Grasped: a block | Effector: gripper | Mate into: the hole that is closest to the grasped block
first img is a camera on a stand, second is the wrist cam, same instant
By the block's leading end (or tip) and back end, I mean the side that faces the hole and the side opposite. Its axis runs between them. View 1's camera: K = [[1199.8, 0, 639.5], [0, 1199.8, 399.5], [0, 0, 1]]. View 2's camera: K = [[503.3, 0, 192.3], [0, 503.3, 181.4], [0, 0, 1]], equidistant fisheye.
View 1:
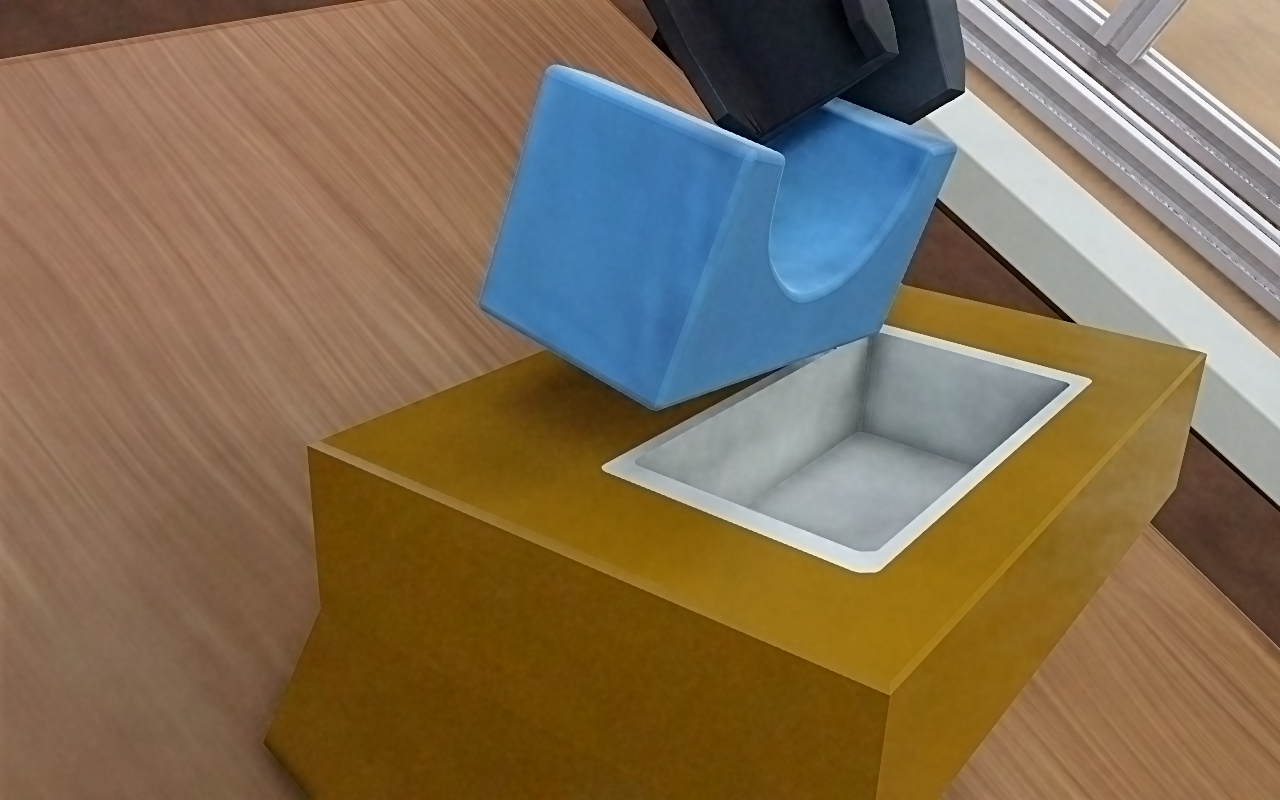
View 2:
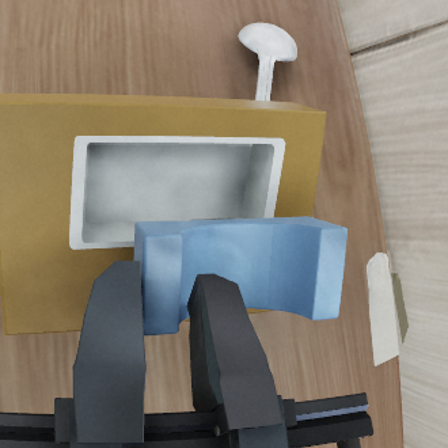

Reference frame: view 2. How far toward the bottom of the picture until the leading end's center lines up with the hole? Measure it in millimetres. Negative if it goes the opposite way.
-22.0

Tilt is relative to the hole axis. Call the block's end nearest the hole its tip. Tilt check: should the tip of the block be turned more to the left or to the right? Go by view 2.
left

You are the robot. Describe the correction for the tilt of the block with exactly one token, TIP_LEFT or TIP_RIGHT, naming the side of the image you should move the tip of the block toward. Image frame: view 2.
TIP_LEFT

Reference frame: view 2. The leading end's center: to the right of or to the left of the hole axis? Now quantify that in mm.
11.0 mm right

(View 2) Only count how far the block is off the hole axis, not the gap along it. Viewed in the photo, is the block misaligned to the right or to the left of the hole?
Right

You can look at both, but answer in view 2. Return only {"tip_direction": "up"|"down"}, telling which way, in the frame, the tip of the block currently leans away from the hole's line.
{"tip_direction": "down"}

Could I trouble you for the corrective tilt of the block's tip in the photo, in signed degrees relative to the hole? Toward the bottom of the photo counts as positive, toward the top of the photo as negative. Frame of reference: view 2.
-12°

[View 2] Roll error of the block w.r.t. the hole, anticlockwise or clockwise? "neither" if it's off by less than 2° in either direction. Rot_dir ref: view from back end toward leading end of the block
neither
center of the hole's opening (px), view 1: [870, 419]
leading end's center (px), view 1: [699, 324]
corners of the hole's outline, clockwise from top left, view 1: [624, 465], [869, 330], [1074, 381], [871, 555]
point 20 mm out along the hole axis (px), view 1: [887, 282]
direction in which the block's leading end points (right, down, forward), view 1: [-0.26, 0.88, 0.39]
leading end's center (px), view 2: [223, 260]
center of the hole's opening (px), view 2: [181, 192]
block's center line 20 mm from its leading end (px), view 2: [240, 275]
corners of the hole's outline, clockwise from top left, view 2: [83, 142], [275, 143], [263, 233], [82, 243]
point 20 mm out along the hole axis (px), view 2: [201, 211]
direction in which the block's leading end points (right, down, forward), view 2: [-0.21, -0.09, 0.97]
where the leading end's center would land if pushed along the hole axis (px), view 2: [210, 246]
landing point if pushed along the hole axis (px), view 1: [694, 407]
